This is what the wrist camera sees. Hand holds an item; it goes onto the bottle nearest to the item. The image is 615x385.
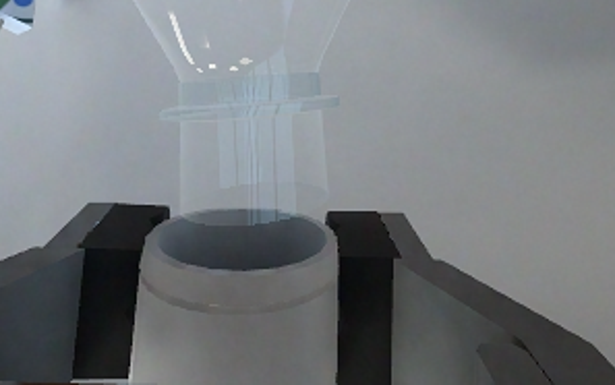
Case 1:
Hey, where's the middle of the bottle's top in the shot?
x=252, y=113
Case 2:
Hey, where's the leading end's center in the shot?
x=243, y=233
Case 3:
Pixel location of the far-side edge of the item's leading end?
x=243, y=206
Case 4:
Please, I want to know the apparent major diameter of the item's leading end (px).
195
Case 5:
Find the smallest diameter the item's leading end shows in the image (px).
71
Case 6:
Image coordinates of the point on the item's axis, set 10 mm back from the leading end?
x=239, y=306
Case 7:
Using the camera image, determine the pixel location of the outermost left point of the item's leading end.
x=146, y=234
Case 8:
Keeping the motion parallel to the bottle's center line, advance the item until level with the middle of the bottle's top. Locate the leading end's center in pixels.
x=239, y=116
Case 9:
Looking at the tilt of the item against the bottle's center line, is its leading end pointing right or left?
Right
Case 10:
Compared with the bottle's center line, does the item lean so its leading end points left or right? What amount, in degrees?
6 degrees right
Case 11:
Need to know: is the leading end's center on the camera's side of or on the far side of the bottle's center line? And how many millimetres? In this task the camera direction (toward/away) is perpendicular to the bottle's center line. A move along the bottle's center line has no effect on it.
Unclear from this view: somewhere between 18 mm to the camera's side and 8 mm to the far side. A closer look or another angle would help.
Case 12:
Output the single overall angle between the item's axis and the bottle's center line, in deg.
6
